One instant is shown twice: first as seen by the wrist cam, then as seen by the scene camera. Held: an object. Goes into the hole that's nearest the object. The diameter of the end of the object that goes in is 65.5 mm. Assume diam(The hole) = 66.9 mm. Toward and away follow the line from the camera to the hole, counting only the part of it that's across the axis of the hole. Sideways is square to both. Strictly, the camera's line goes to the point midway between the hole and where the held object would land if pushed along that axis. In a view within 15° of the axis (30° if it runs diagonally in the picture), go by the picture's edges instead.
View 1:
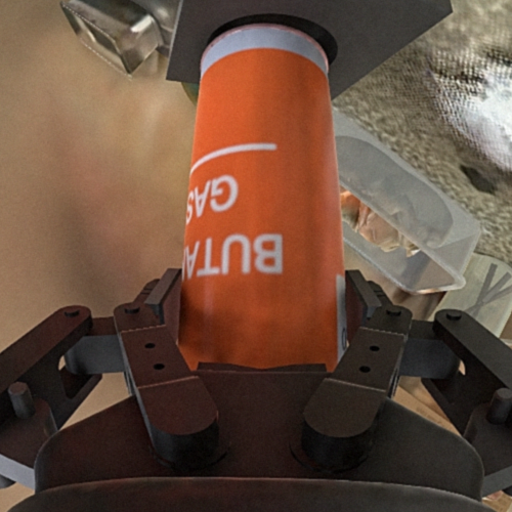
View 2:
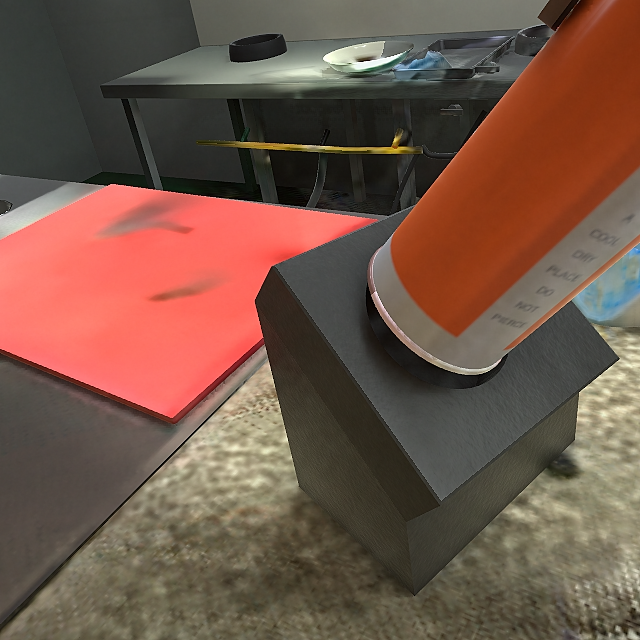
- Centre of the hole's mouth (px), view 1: x=272, y=51
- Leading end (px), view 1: x=264, y=68
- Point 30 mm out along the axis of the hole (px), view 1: x=271, y=105
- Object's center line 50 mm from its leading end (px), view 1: x=264, y=153
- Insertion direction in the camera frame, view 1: [0.04, -0.98, 0.18]
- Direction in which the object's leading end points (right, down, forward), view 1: [0.02, -0.91, 0.41]
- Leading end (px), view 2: x=436, y=306
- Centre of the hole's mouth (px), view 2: x=440, y=314
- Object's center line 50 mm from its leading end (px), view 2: x=519, y=220
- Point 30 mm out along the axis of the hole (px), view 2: x=478, y=276
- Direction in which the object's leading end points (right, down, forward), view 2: [-0.47, 0.59, 0.66]
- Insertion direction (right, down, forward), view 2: [-0.33, 0.47, 0.82]
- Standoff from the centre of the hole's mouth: 7.6 mm
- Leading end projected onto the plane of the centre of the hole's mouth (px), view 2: x=427, y=315
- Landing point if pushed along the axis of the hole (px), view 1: x=264, y=56
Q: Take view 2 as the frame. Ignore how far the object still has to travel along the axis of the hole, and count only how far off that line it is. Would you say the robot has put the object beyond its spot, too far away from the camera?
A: No
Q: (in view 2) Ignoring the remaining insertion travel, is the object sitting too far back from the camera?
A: No.
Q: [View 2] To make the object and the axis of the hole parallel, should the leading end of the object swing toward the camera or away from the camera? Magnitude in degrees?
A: Away, 13.7°
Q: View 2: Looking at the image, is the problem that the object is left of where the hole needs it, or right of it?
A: It's left of it.
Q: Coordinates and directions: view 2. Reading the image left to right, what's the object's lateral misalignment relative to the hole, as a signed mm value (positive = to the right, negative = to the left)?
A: -3.3 mm
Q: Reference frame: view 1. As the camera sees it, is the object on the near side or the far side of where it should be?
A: the far side
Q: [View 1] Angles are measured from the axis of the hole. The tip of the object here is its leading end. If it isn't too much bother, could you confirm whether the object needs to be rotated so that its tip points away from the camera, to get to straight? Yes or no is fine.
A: No
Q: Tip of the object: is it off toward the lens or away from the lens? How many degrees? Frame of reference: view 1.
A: Away from the lens, 13.7°
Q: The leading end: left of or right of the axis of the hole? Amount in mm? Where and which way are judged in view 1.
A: Left, 3.9 mm
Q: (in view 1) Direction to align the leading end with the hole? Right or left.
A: Right
